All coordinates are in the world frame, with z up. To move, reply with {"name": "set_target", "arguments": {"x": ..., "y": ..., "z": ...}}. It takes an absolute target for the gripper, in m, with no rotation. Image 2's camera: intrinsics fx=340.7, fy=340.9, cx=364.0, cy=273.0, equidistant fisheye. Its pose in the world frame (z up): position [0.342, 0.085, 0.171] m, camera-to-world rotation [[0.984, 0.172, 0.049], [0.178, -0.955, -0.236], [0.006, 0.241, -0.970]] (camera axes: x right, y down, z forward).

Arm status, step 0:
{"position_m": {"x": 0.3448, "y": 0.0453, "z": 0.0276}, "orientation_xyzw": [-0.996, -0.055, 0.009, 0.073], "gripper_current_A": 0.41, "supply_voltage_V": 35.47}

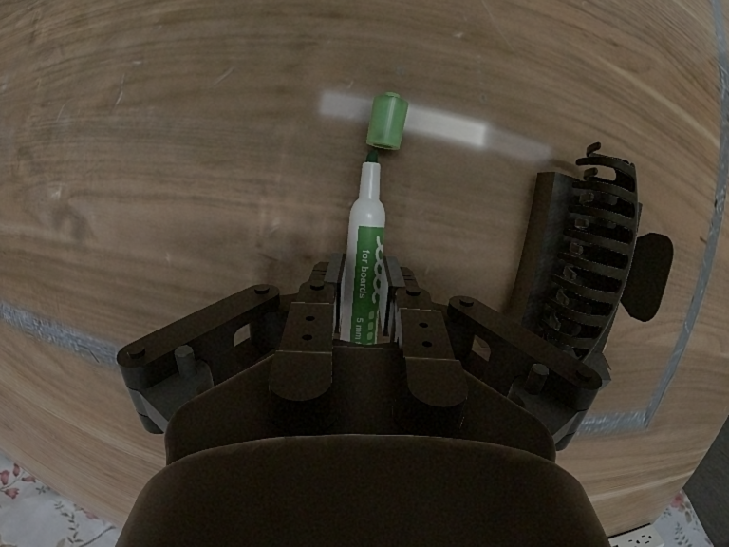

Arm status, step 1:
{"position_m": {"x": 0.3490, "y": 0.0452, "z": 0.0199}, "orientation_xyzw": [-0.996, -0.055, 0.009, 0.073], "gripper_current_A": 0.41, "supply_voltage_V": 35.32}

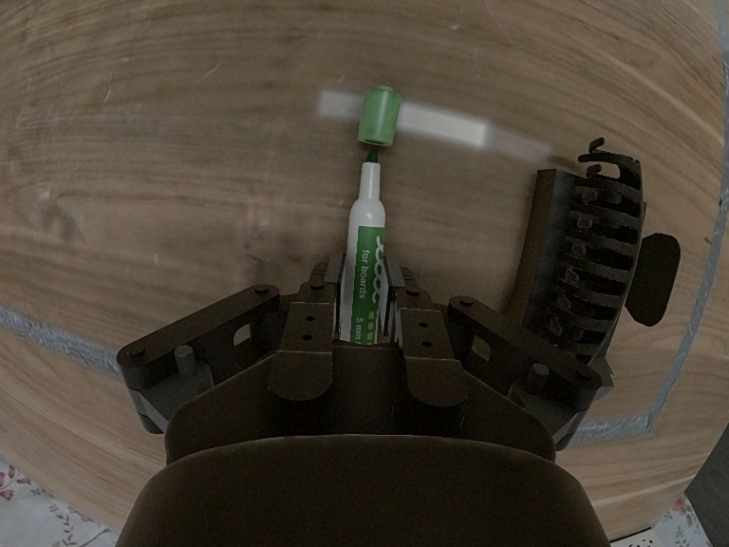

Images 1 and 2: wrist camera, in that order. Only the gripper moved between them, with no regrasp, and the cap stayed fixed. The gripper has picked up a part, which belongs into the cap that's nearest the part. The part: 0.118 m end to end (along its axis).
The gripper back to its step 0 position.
{"name": "set_target", "arguments": {"x": 0.3448, "y": 0.0453, "z": 0.0276}}

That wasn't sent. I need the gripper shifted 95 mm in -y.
{"name": "set_target", "arguments": {"x": 0.3490, "y": -0.0498, "z": 0.0199}}

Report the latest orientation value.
[-0.996, -0.055, 0.009, 0.073]
